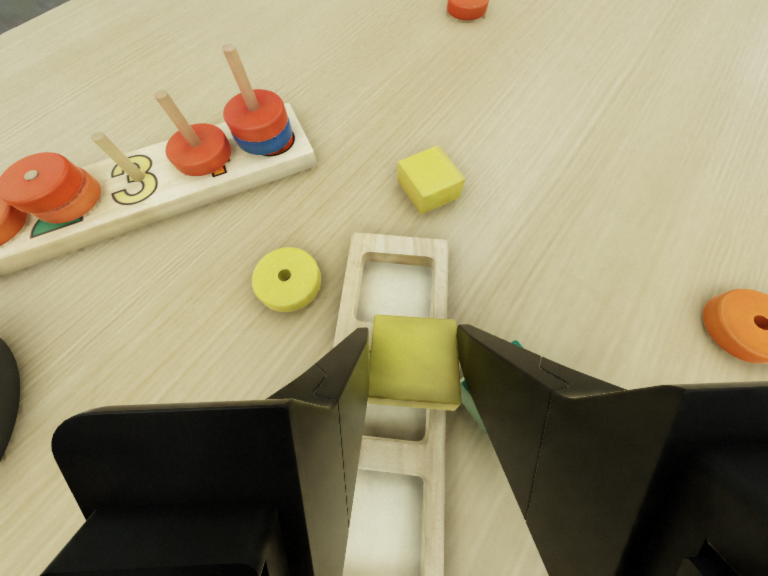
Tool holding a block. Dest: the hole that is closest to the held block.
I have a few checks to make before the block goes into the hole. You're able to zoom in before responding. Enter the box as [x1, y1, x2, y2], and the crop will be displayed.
[300, 270, 510, 480]
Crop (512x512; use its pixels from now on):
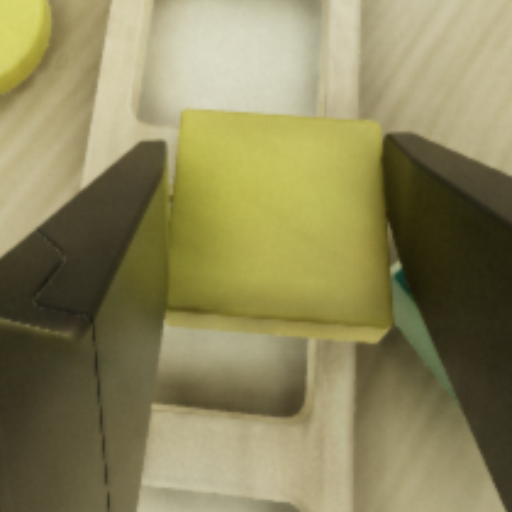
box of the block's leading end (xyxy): [163, 136, 379, 345]
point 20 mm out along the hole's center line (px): (208, 285)
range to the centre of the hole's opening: 14.0 cm
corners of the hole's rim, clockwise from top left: (118, 177), (322, 198), (313, 428), (84, 401)
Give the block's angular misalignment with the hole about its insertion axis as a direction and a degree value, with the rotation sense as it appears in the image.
anticlockwise 2 deg
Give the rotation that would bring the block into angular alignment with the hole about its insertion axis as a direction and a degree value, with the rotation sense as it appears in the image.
clockwise 2 deg
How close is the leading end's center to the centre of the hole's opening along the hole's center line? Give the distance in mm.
Unclear from nearly end-on: about 16 to 31 mm. A side view would help.
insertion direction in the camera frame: [0.02, 0.39, 0.92]
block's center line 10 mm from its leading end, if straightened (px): (277, 221)
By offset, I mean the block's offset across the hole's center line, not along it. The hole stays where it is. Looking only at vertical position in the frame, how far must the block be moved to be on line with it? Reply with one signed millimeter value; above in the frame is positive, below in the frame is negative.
-7.9 mm
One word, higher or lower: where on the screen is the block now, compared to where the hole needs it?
higher
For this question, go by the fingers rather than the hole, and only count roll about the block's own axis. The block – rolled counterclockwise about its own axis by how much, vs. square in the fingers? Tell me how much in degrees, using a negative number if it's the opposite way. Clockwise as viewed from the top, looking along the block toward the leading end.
-6
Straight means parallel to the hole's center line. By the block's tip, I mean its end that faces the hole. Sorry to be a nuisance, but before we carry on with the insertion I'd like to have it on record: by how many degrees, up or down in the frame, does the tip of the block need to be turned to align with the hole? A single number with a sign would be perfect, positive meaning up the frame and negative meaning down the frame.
+11°
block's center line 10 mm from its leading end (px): (278, 208)
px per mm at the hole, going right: 5.4
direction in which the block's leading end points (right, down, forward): [-0.01, 0.56, 0.83]
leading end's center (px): (273, 232)
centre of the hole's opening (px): (209, 294)
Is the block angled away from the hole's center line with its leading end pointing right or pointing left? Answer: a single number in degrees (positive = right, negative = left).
-1
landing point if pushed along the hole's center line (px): (264, 250)
